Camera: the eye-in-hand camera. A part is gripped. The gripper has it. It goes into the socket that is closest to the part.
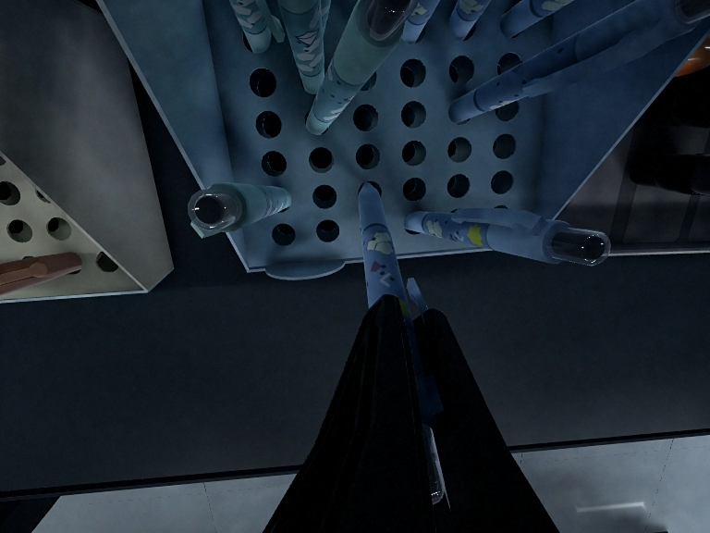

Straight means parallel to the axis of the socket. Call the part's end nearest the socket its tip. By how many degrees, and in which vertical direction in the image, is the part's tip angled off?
14.5° up
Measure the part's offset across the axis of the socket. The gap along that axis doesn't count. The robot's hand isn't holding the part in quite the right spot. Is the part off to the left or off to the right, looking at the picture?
It's off to the left.
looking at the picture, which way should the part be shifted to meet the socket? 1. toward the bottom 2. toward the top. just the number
1
